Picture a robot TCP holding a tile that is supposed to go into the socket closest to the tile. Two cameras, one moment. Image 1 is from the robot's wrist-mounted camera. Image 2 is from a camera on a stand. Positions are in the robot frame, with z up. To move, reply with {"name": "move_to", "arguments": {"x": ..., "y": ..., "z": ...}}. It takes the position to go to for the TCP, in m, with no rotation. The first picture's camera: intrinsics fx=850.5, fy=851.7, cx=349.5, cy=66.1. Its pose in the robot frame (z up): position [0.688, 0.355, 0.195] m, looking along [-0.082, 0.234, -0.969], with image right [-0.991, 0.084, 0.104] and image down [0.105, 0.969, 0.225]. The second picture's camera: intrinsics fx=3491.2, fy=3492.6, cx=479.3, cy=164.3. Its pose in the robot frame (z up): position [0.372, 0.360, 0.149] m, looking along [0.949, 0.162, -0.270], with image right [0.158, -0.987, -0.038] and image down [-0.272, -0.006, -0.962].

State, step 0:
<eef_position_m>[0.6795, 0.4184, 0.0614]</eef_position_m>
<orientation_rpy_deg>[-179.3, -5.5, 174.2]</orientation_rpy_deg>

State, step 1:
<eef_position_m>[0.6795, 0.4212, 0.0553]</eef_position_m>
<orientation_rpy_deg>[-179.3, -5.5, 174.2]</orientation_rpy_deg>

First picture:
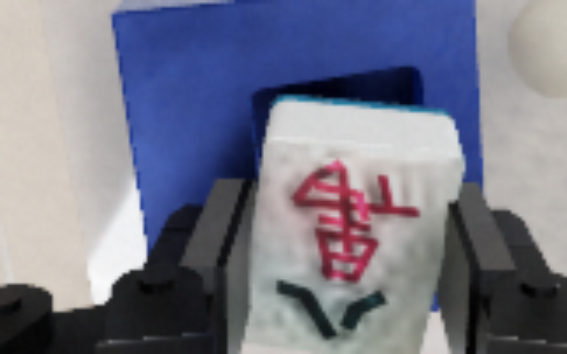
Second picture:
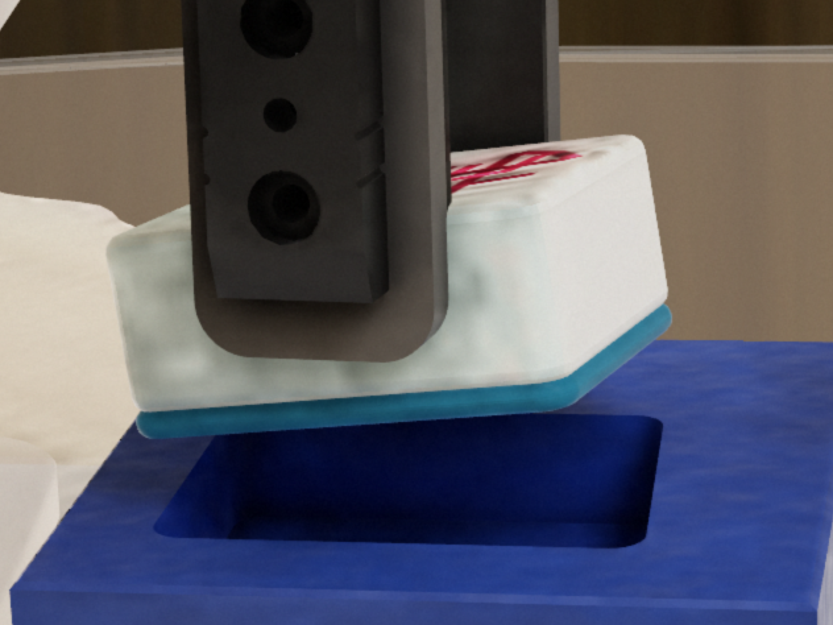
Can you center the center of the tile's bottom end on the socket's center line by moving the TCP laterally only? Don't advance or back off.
{"name": "move_to", "arguments": {"x": 0.6790, "y": 0.4209, "z": 0.0553}}
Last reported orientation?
[-179.3, -5.5, 174.2]
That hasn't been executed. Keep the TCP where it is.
{"name": "move_to", "arguments": {"x": 0.6795, "y": 0.4212, "z": 0.0553}}
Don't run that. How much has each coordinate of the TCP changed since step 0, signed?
[0.0000, 0.0028, -0.0061]
